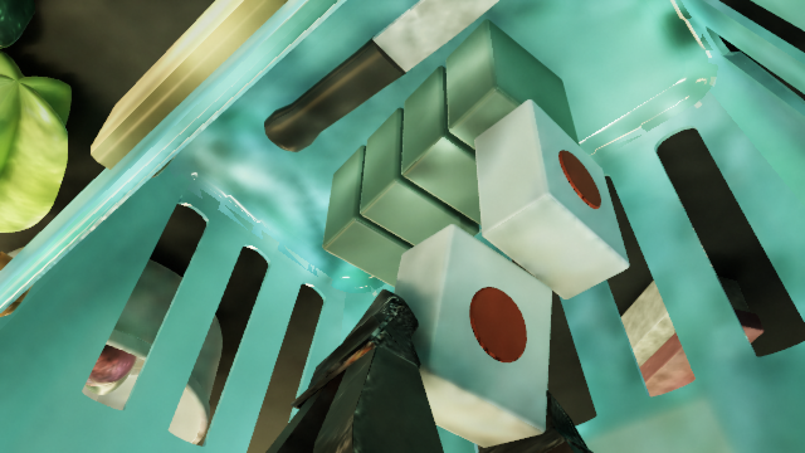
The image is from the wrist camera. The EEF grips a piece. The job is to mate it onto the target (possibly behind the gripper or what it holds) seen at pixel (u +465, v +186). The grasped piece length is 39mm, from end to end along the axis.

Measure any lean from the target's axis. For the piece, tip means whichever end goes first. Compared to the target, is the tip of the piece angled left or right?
Right.
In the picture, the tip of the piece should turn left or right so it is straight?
left
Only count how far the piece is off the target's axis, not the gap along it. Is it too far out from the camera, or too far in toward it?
Too far in toward the camera, 5.0 mm.
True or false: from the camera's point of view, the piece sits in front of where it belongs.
True
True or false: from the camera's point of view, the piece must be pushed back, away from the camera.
True
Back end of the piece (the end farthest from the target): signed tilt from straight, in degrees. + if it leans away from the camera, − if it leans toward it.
6°
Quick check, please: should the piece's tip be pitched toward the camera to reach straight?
No
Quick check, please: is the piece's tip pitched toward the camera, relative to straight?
Yes
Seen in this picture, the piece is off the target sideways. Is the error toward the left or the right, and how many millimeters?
Toward the right, 1.8 mm
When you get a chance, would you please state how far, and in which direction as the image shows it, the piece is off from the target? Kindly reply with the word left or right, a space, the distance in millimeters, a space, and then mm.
right 1.8 mm
